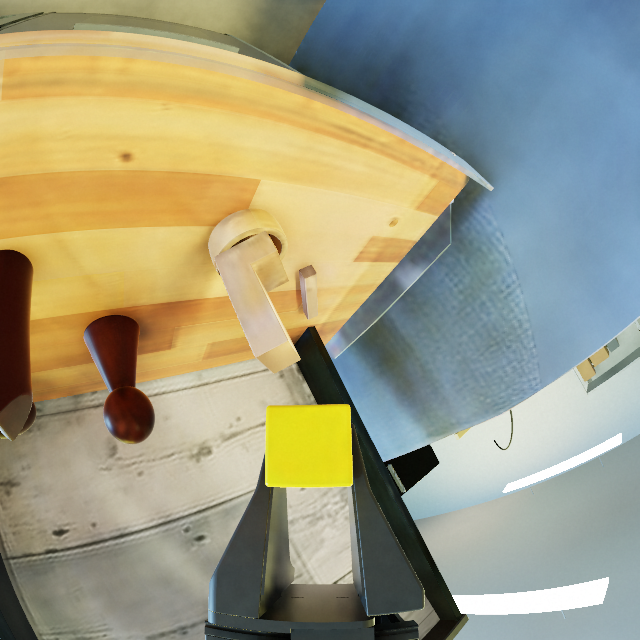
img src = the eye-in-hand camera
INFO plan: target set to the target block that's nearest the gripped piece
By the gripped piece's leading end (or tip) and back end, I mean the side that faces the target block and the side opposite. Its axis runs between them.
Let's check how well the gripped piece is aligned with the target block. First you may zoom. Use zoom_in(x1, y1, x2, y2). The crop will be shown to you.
zoom_in(130, 270, 380, 520)
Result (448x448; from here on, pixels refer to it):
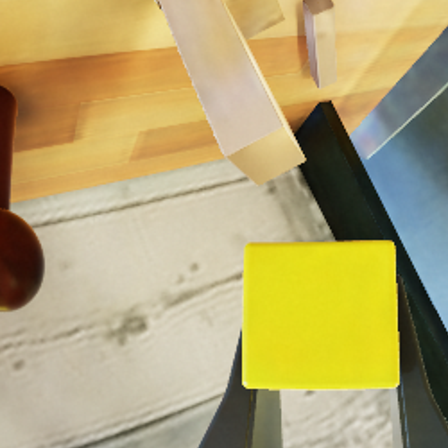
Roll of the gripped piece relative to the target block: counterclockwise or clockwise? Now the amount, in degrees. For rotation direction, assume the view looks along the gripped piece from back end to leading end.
clockwise, 5°
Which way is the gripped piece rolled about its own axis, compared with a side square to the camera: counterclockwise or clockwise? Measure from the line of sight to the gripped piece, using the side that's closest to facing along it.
counterclockwise
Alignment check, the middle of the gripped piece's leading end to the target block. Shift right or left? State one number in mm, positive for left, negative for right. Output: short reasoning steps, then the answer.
Leading end at (328, 262), target block at (270, 159)
Gap along the axis ≈ 28.4 mm
Pushed straight on, it lands at (277, 162)
Its miss has a component of 5.0 px right
Scale that way ≈ 3.99 px/mm
Offset = 5.0 / 3.99 = 1.3 mm
So: 1.3
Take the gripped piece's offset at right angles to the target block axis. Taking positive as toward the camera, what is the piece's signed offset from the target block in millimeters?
-4.4 mm
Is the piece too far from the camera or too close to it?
Too far from the camera, by 4.4 mm.
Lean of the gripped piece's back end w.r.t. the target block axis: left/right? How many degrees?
left, 26°
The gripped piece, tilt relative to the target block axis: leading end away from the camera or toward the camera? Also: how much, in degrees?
away, 1°
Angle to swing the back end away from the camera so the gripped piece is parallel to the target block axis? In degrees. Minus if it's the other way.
1
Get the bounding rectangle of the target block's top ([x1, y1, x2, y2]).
[224, 126, 309, 186]
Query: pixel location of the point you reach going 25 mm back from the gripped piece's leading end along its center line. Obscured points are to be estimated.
(329, 366)
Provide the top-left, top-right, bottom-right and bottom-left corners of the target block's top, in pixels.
(224, 158), (285, 126), (309, 160), (258, 186)
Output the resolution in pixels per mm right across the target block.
4.1
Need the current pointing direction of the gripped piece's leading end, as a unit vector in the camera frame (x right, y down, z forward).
[-0.02, -0.90, 0.43]
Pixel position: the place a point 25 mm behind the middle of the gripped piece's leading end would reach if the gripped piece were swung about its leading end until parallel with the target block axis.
(376, 354)
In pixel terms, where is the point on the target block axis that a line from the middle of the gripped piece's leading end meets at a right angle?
(322, 262)
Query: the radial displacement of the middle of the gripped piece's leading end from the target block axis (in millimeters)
4.6 mm
